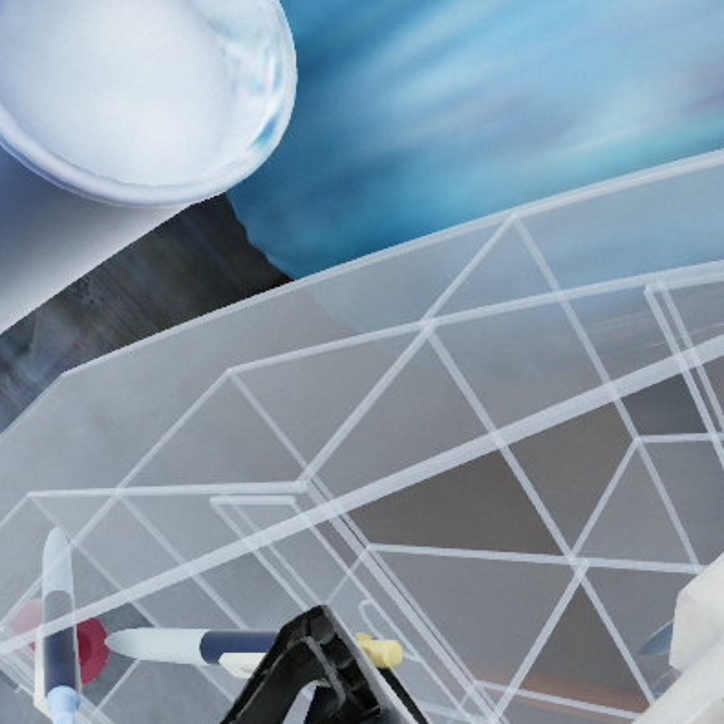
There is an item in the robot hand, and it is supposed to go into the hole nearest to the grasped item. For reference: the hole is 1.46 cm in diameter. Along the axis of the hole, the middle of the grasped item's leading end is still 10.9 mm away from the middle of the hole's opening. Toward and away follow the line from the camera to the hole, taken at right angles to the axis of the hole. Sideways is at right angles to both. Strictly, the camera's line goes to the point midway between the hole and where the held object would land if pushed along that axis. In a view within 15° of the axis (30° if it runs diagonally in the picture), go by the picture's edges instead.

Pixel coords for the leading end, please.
[107, 641]
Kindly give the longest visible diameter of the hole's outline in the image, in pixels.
39
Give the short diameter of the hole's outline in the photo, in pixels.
36
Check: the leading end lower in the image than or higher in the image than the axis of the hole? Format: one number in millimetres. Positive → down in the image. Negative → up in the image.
-7
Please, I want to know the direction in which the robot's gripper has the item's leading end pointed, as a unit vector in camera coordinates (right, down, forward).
[-0.61, 0.09, 0.79]
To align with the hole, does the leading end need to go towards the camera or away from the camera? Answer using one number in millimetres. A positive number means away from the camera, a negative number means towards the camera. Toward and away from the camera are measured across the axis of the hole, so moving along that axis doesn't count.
-7
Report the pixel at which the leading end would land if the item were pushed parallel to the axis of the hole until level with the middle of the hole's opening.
[96, 637]
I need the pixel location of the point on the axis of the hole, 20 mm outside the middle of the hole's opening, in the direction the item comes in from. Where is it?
[93, 658]
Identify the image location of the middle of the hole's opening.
[73, 649]
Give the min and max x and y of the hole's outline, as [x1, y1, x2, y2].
[55, 629, 91, 668]
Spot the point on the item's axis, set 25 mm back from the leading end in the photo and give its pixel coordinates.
[139, 643]
